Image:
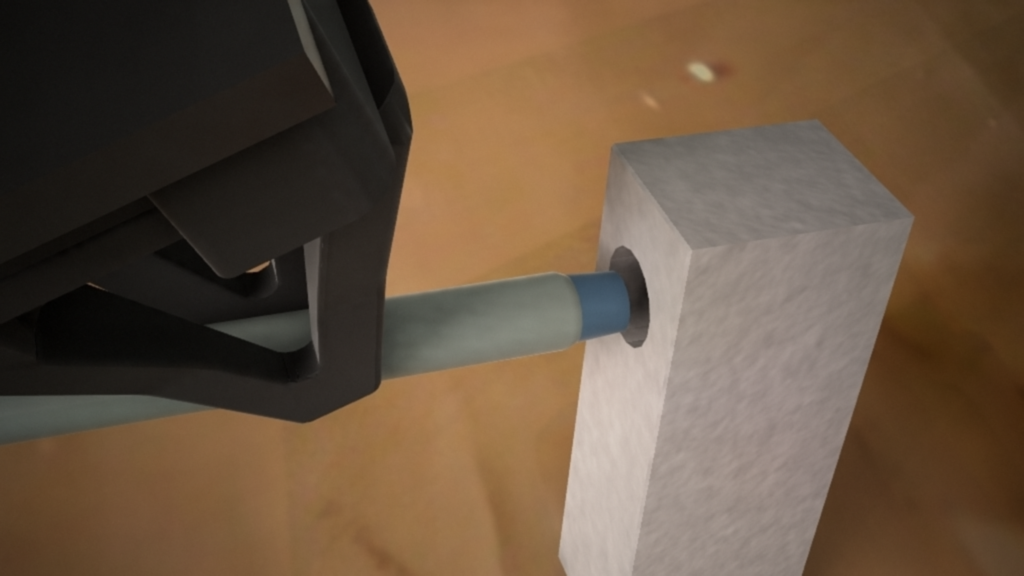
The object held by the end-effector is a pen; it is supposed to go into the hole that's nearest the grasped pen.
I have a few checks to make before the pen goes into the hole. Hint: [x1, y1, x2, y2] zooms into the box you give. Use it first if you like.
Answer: [350, 110, 700, 460]
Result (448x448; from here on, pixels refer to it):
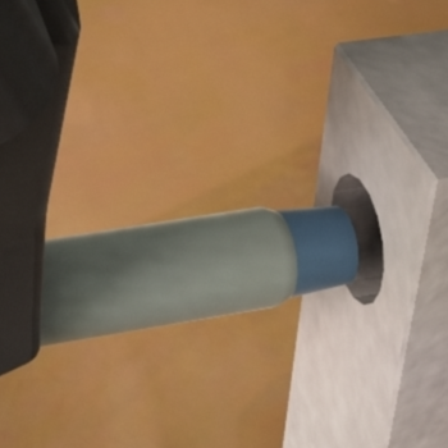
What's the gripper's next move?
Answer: It's lined up and straight, so guide it straight in.
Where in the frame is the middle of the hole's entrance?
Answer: (356,239)
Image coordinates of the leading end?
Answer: (341,245)
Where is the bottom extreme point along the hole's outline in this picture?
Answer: (366,305)
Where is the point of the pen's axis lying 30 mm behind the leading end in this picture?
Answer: (129,279)
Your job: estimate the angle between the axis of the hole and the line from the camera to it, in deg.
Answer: 68 deg
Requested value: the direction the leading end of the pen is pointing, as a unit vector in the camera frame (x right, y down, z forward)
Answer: [0.94, -0.14, 0.32]
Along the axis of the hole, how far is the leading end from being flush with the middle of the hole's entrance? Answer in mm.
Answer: 2.4 mm
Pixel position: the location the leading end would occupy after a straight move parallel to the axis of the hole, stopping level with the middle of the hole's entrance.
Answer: (357,242)
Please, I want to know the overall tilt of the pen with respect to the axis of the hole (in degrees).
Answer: 2 deg
